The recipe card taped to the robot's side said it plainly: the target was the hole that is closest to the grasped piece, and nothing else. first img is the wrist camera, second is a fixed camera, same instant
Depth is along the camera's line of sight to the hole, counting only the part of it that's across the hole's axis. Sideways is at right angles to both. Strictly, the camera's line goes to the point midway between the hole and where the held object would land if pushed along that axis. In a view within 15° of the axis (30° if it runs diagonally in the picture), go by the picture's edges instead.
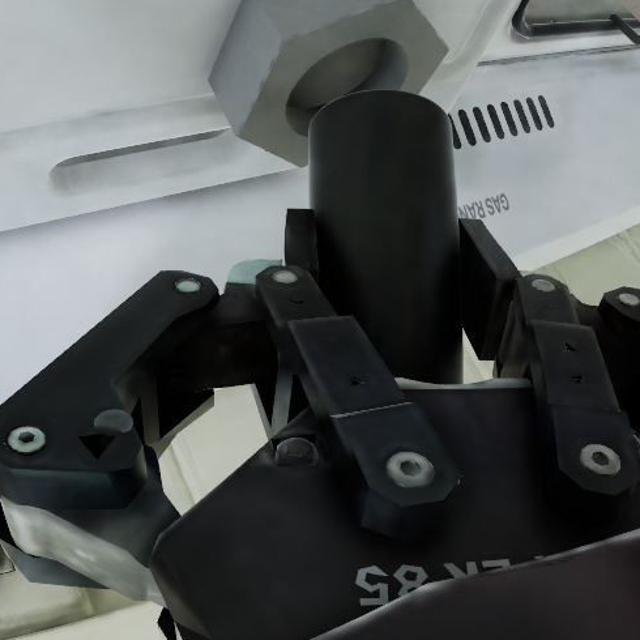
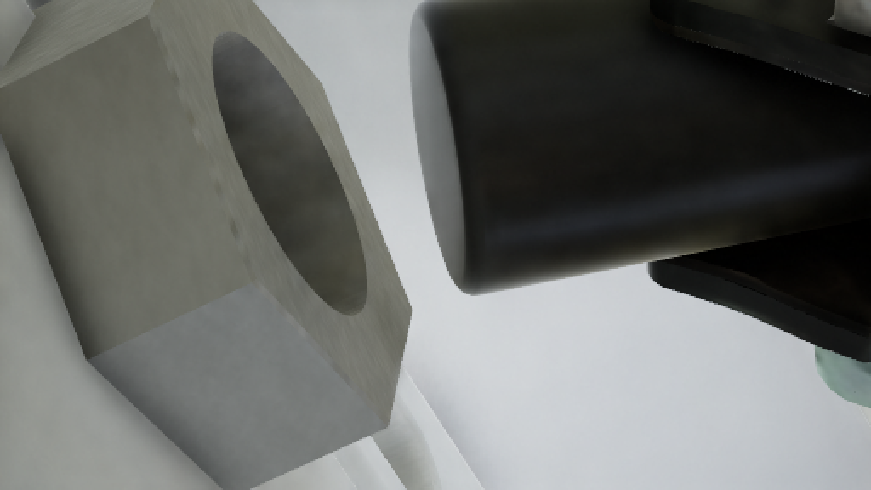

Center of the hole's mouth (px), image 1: (348,90)
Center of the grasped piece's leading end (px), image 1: (379,128)
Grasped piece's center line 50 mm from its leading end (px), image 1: (384,296)
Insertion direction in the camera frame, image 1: [-0.40, -0.77, 0.49]
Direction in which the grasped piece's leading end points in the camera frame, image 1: [0.05, -0.89, 0.46]
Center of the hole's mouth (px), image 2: (291,172)
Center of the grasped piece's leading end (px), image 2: (435,149)
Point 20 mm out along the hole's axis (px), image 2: (417,112)
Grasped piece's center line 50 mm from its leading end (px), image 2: (788,94)
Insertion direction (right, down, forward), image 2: [-0.88, 0.41, 0.24]
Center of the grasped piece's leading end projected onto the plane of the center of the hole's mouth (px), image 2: (301,213)
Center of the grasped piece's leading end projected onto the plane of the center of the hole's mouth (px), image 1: (346,77)

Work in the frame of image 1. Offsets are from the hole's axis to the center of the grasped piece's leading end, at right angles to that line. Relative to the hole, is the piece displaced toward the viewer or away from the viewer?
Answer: Toward the viewer

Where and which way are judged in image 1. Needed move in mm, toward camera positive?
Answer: -7 mm

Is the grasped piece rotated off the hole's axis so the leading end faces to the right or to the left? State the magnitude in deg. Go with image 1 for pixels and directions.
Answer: Right, 26°

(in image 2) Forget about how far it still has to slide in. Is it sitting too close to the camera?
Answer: Yes

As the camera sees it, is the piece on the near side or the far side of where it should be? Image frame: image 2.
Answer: the near side
